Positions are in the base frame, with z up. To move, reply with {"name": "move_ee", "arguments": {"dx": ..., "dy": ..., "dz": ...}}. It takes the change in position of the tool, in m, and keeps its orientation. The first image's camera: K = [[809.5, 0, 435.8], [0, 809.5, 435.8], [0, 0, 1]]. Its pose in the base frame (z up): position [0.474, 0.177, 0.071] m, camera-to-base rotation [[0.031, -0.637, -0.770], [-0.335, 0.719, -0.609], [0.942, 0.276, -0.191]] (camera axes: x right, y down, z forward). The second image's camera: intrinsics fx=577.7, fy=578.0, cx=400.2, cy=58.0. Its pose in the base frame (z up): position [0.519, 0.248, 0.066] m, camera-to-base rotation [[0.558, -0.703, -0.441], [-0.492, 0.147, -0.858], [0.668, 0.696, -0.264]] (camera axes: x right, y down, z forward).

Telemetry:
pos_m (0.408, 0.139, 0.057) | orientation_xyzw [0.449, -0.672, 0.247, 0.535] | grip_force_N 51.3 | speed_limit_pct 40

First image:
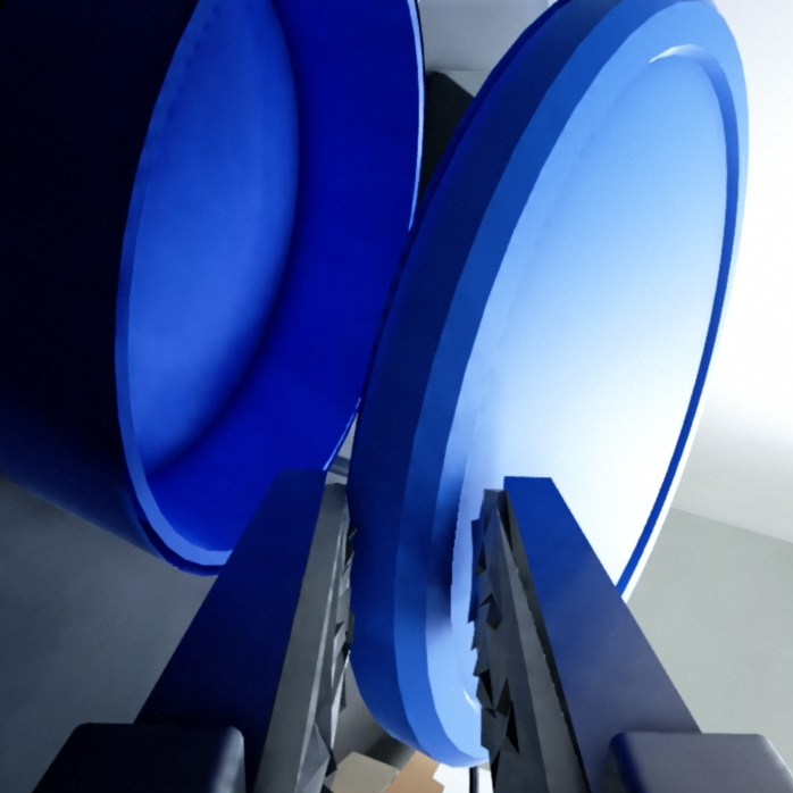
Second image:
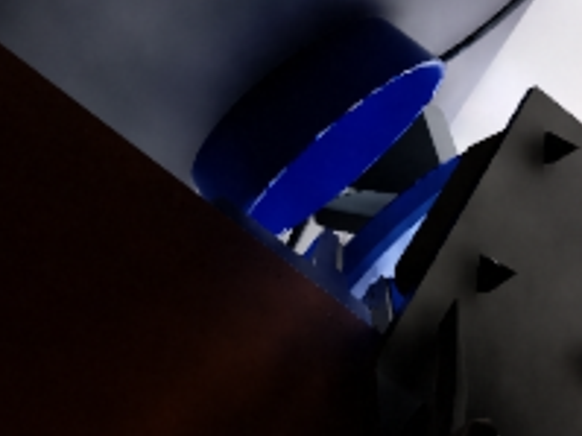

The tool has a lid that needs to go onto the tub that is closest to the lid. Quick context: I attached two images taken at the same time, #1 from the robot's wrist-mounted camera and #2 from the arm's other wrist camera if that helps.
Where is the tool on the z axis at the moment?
0.057
